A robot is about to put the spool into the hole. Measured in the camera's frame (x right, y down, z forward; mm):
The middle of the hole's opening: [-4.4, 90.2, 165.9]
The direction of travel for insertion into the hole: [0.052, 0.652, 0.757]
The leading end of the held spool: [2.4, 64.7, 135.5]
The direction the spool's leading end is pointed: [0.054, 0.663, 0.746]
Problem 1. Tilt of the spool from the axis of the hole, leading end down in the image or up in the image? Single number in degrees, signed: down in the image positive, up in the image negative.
+1

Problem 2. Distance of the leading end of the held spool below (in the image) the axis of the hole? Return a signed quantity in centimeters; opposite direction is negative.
+0.1

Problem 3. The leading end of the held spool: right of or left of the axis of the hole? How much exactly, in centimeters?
0.9 cm right
